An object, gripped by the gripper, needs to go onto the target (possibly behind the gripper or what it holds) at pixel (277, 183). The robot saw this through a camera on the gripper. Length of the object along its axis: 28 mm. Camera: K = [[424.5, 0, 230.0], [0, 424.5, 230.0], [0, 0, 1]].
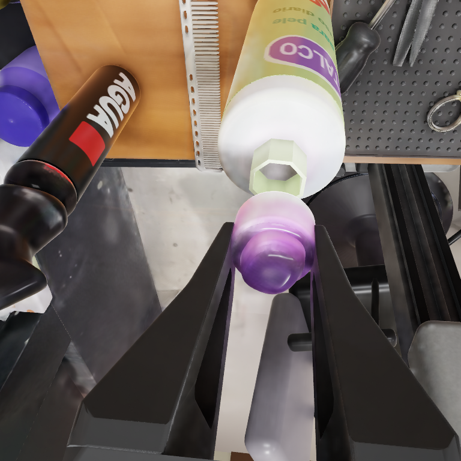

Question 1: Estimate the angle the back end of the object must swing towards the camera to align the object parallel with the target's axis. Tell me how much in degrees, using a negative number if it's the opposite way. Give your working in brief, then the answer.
Leading end at [274, 223]
20 mm back along its center line: [271, 260]
If it were straight, that would be at [271, 266]
The difference has a component of 5.5 px nearer to the camera
At about 2.16 px/mm, that's 5.5 / 2.16 = 2.5 mm
Its back end leans asin(2.5 / 20) = 7° that way, so its leading end points further from the camera
Final answer: -7

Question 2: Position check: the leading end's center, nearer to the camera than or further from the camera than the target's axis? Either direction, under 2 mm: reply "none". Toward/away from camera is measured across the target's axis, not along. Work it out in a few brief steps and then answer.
Leading end at [274, 223], target at [277, 183]
Gap along the axis ≈ 19.6 mm
Pushed straight on, it lands at [277, 189]
Its miss has a component of 5.4 px further from the camera
Scale that way ≈ 2.11 px/mm
Offset = 5.4 / 2.11 = 2.6 mm
Final answer: Further
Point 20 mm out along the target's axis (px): [274, 219]
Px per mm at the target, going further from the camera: 2.1
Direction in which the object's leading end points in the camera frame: [0.14, -0.58, 0.80]
